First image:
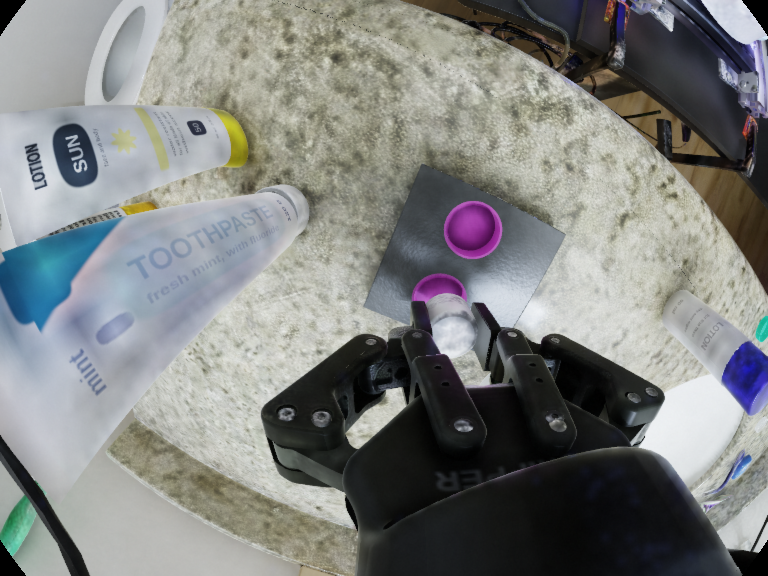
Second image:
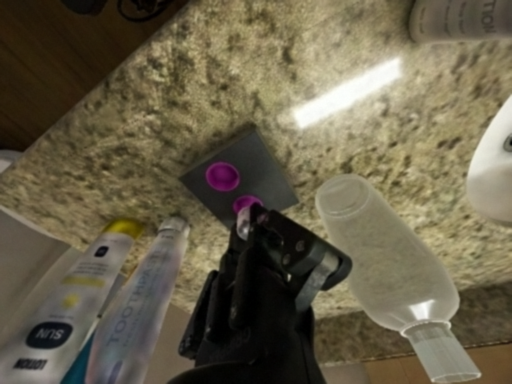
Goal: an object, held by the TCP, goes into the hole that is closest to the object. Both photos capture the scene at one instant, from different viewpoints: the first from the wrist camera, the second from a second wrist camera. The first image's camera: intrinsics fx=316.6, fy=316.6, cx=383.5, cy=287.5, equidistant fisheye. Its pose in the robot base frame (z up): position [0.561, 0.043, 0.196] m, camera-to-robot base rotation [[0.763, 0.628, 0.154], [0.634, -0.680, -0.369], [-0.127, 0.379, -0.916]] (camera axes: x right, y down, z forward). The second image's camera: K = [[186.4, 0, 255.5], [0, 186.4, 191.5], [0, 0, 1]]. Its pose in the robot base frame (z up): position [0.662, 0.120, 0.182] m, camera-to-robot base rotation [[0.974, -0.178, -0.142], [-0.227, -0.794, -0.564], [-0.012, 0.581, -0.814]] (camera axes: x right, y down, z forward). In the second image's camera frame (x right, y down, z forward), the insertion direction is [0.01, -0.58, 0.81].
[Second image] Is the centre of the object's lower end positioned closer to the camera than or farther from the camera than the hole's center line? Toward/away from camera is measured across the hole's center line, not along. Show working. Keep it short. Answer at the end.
The second image: leading end at (251, 217), hole at (247, 207)
The first image: leading end at (445, 316), hole at (439, 299)
Let g be the gap along the axis, d the offset away from the second image's camera, and s the offset to the right in the second image
s ≈ 4.3 mm
In the second image it looks 9.8 mm out along the axis: 0.65 g + 0.76 d - 0.01 s = 9.8
In the first image it looks 2.8 mm across the axis (right is positive): -0.9 d + 0.43 s = 2.8
Solving: g = 16.4 mm, d = -1.1 mm
=> closer

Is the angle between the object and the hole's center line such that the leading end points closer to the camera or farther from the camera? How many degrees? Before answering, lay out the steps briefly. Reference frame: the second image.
Leading end at (251, 217)
10 mm back along its center line: (251, 223)
If it were straight, that would be at (250, 223)
The difference has a component of 0.7 px closer to the camera
At about 0.71 px/mm, that's 0.7 / 0.71 = 1.0 mm
Its rear end leans asin(1.0 / 10) = 6° that way, so its leading end points farther from the camera
=> farther, 6°

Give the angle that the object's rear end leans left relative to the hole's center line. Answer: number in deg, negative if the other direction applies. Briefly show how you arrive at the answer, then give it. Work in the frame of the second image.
Leading end at (251, 217)
10 mm back along its center line: (251, 223)
If it were straight, that would be at (250, 223)
The difference has a component of 0.5 px right
At about 0.99 px/mm, that's 0.5 / 0.99 = 0.5 mm
Its rear end leans asin(0.5 / 10) = 3° that way, so its leading end points left
=> -3

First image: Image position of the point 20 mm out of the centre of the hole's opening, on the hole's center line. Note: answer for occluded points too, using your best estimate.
(440, 314)

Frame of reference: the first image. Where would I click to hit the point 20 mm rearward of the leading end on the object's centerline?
(451, 334)

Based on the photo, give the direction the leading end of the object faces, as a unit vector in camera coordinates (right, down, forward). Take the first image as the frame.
[0.02, -0.37, 0.93]

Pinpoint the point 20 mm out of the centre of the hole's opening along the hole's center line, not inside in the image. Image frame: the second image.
(247, 220)

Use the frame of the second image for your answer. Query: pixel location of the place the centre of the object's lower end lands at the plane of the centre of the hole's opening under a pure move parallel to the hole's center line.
(251, 207)

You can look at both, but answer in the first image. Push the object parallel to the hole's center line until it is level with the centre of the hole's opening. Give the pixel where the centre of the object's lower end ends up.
(444, 304)
